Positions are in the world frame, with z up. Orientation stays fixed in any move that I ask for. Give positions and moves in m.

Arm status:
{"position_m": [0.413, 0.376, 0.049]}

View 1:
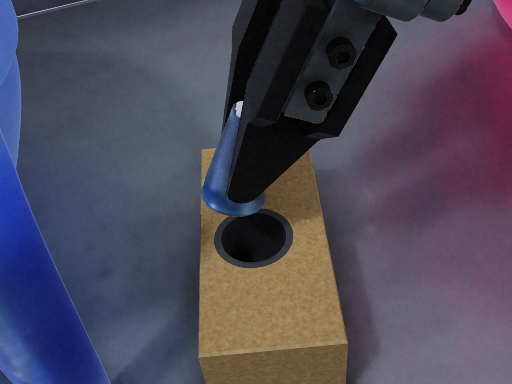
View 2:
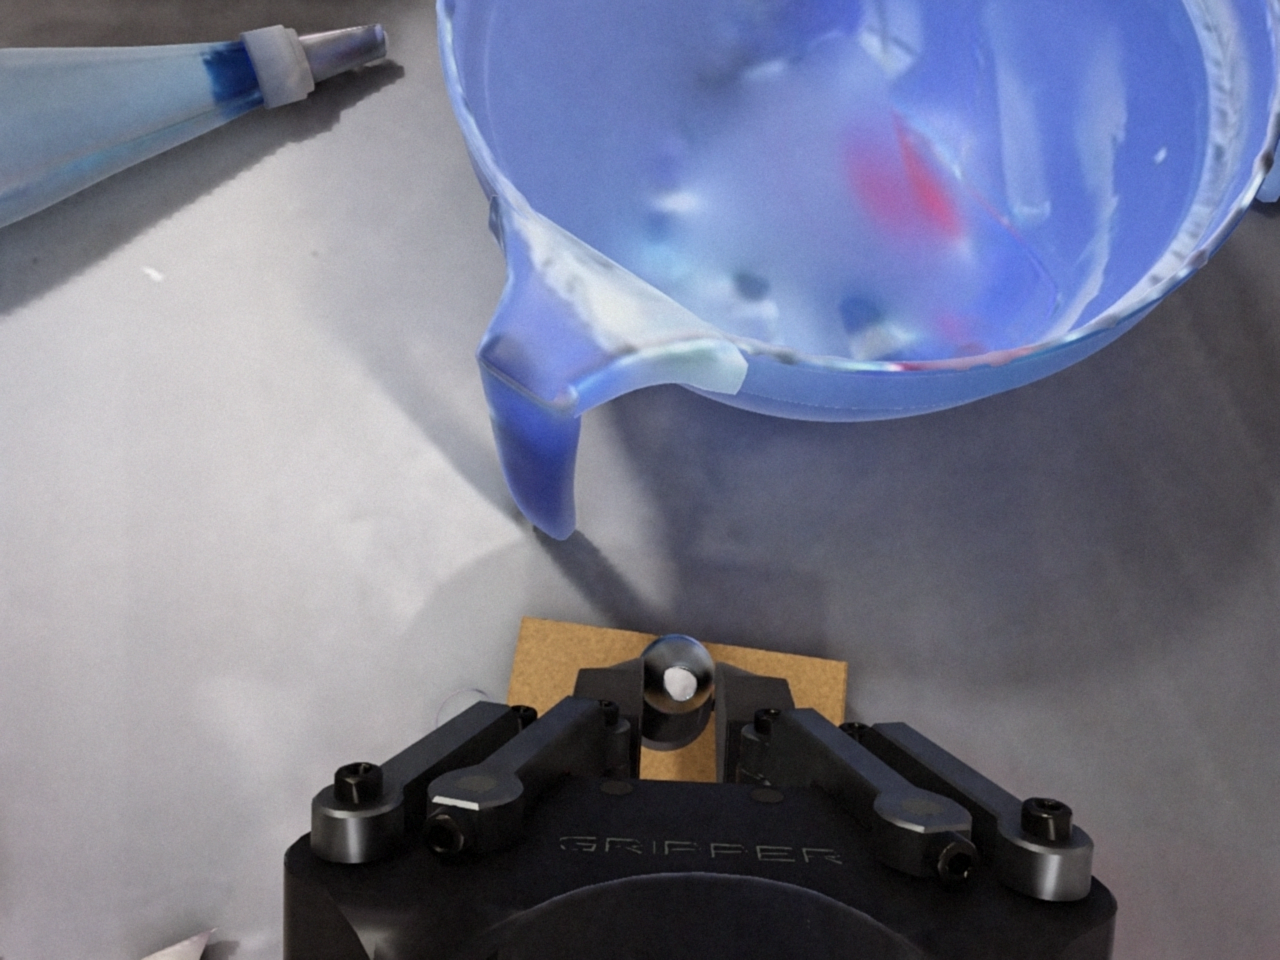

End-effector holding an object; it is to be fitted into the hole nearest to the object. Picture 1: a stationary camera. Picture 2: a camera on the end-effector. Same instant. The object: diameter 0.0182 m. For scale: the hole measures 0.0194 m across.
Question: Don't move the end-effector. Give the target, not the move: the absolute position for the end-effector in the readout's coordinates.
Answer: [0.413, 0.376, 0.049]
